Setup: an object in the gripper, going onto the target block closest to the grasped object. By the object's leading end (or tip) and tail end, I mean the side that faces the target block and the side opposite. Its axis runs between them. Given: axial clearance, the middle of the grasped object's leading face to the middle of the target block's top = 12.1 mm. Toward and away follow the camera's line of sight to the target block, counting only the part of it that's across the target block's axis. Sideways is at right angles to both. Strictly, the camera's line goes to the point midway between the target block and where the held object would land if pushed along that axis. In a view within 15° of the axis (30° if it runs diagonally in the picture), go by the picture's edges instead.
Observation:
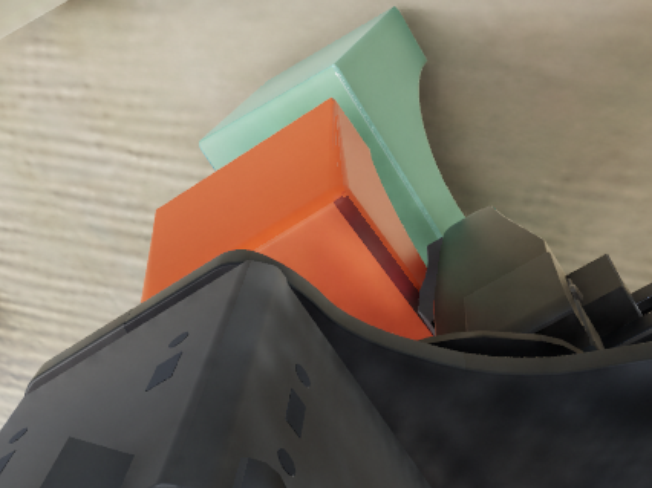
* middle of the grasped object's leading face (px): (353,297)
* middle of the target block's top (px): (360,259)
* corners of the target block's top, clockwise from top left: (193,143), (334,62), (527,374), (380,417)
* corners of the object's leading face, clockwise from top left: (154,209), (331,93), (528,374), (370,457)
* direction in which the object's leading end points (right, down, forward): [-0.04, -0.57, 0.82]
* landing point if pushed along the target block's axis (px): (379,258)
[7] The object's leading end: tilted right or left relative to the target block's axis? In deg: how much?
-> left, 21°
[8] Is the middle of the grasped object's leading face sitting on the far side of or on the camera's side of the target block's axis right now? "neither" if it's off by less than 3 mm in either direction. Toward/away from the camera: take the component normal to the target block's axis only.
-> neither
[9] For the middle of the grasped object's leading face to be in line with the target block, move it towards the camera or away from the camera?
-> away
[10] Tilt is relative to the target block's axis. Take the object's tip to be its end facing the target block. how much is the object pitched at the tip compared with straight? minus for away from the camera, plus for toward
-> -14°
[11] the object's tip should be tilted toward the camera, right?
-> yes
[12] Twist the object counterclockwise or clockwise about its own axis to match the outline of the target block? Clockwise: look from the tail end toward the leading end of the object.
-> counterclockwise
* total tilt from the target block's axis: 25°
